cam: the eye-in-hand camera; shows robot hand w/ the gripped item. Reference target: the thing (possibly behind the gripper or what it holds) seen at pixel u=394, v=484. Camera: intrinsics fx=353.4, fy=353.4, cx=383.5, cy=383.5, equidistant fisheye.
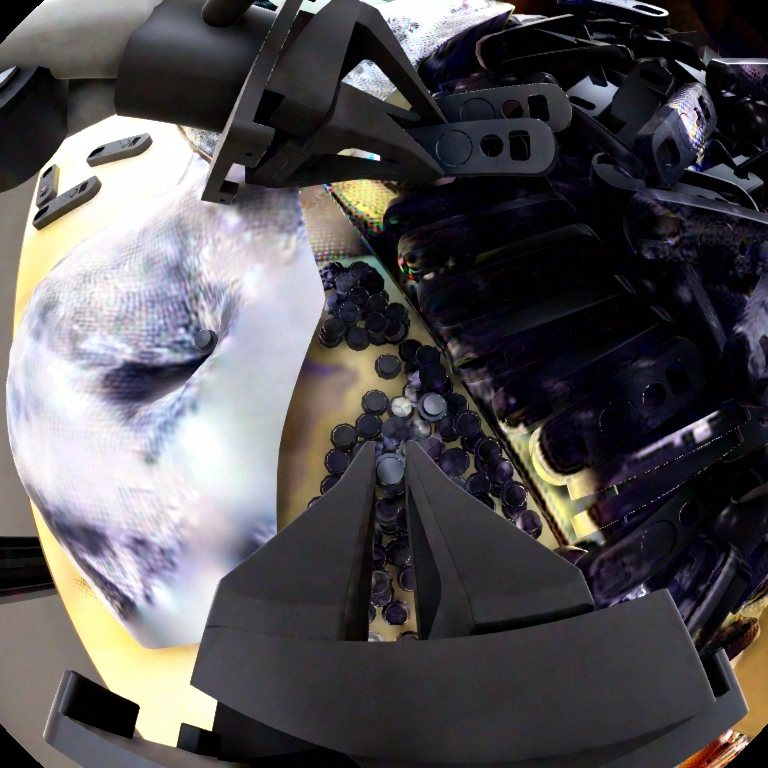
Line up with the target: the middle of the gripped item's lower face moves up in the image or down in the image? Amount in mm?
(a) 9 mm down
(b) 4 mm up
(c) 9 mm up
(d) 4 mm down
d
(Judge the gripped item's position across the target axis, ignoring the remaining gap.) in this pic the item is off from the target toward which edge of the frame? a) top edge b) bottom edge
a
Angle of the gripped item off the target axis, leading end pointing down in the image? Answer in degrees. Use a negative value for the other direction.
1
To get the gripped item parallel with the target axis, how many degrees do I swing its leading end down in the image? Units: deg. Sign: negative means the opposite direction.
-1
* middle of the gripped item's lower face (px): [389, 471]
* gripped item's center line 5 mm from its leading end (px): [390, 470]
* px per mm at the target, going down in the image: 2.3
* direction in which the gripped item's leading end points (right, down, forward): [-0.02, 0.32, 0.95]
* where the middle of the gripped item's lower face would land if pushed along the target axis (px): [387, 475]
